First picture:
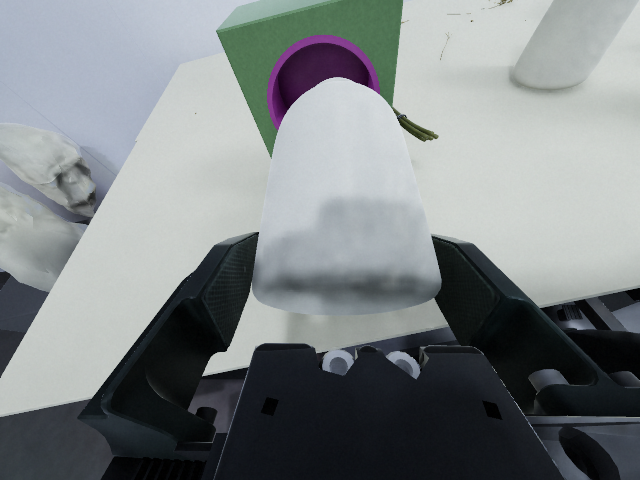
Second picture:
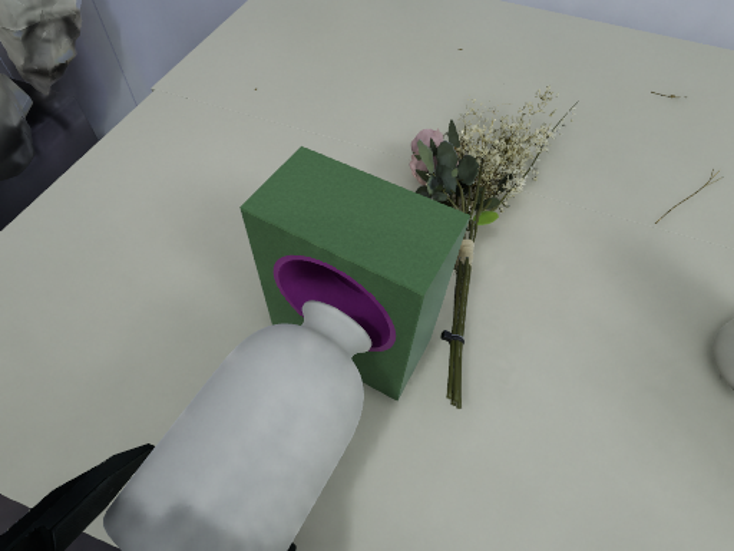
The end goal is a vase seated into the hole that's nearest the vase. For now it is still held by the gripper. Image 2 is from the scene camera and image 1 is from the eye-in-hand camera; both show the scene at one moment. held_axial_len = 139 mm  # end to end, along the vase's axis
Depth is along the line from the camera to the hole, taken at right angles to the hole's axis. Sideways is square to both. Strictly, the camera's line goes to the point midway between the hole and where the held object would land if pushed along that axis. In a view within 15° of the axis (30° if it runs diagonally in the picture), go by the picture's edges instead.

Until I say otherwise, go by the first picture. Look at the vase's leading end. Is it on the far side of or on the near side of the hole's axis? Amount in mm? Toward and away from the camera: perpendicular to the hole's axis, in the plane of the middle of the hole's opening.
1 mm to the near side
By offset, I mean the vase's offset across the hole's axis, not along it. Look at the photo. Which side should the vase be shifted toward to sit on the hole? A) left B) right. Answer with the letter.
A
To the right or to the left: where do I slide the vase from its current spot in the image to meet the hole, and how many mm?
To the left, 9 mm
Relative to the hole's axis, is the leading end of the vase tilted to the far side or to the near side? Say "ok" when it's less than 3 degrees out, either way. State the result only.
Near side
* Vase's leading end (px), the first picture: (335, 112)
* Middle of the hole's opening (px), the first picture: (323, 108)
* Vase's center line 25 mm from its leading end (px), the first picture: (336, 134)
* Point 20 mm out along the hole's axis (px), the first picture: (323, 122)
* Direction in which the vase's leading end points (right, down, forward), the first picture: [0.01, -0.88, 0.47]
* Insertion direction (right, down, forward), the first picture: [0.01, -0.84, 0.54]
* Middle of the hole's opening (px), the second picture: (332, 306)
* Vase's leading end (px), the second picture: (337, 325)
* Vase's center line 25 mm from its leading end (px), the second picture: (313, 360)
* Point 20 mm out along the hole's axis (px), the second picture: (314, 332)
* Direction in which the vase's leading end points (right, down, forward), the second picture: [0.51, -0.74, 0.45]
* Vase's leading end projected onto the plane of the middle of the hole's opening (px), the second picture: (345, 313)
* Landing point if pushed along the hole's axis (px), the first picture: (335, 106)
